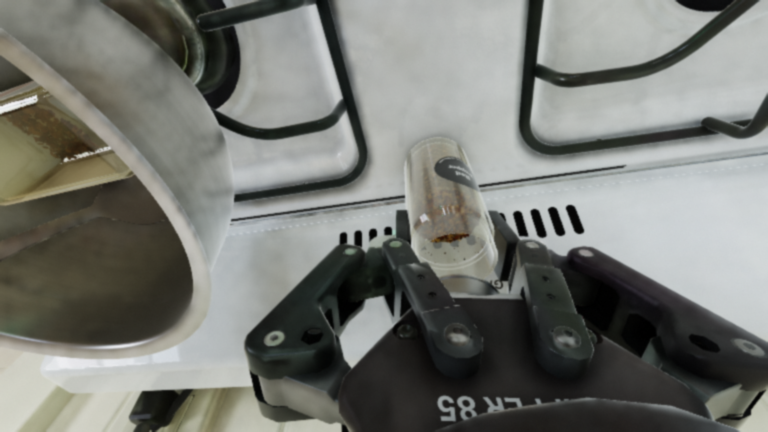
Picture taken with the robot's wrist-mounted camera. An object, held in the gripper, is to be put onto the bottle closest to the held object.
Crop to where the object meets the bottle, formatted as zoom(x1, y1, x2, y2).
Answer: zoom(360, 190, 570, 400)
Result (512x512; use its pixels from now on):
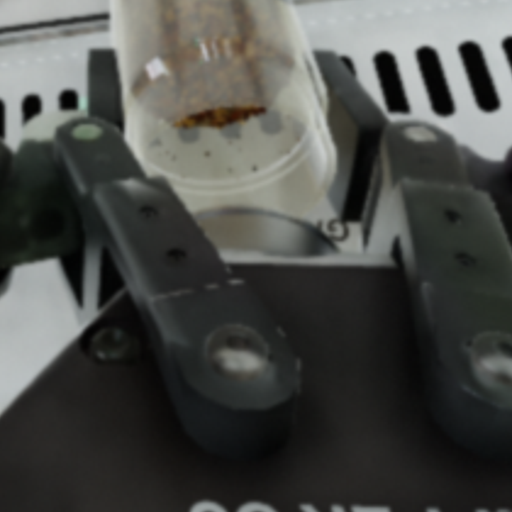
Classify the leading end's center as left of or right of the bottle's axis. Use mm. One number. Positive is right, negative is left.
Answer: -4.2
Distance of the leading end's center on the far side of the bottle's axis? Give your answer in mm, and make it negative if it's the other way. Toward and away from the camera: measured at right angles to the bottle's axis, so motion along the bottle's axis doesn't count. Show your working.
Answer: Leading end at [230, 303], bottle at [230, 176]
Gap along the axis ≈ 13.8 mm
Pushed straight on, it lands at [220, 244]
Its miss has a component of 66.1 px away from the camera
Scale that way ≈ 3.33 px/mm
Offset = 66.1 / 3.33 = 19.8 mm
=> 19.8
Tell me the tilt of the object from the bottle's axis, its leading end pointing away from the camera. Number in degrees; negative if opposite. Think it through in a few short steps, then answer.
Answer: Leading end at [230, 303]
10 mm back along its center line: [240, 342]
If it were straight, that would be at [238, 351]
The difference has a component of 7.5 px toward the camera
At about 3.05 px/mm, that's 7.5 / 3.05 = 2.5 mm
Its tail end leans asin(2.5 / 10) = 14° that way, so its leading end points away from the camera
=> 14
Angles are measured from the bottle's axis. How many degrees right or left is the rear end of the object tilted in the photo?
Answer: 4° right.
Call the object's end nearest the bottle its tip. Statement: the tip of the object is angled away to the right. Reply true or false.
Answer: false
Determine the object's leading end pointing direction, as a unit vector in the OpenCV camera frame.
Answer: [0.03, -0.40, 0.92]
